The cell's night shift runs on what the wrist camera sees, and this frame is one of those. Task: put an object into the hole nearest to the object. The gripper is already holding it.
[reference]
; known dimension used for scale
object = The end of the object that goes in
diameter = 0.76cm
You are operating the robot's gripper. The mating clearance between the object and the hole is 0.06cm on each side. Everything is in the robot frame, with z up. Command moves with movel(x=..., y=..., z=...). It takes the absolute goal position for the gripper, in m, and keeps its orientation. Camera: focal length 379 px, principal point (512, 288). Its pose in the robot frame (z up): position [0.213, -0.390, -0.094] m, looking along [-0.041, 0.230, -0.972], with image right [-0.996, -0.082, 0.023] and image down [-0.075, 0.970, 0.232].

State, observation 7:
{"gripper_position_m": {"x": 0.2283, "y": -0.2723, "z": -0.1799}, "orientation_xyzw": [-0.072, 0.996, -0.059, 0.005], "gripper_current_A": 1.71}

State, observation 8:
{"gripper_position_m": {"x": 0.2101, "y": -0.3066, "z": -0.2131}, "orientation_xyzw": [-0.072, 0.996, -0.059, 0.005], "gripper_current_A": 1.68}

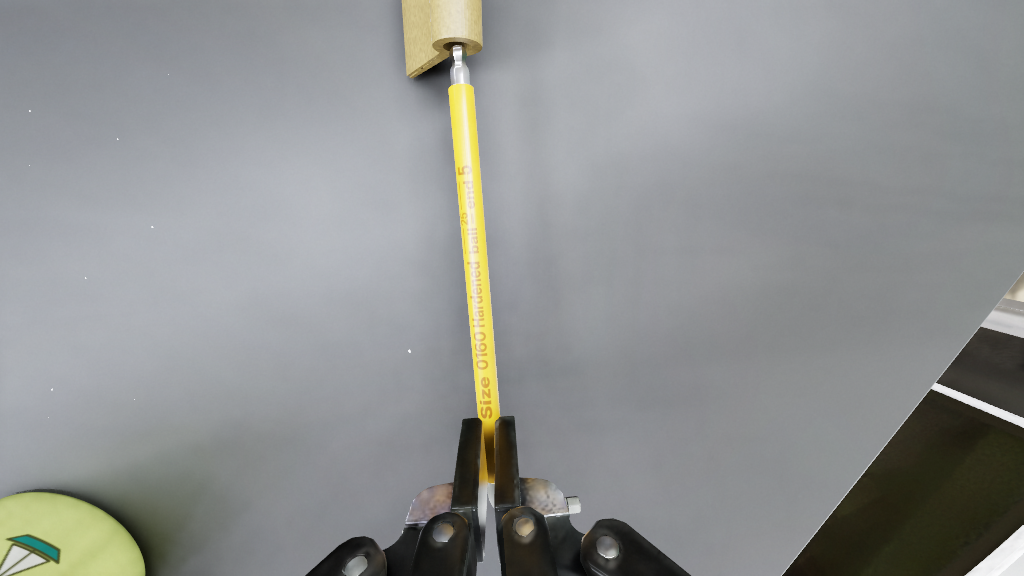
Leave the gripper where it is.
movel(x=0.2101, y=-0.3066, z=-0.2131)
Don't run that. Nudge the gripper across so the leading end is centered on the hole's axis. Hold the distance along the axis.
movel(x=0.2104, y=-0.3066, z=-0.2161)
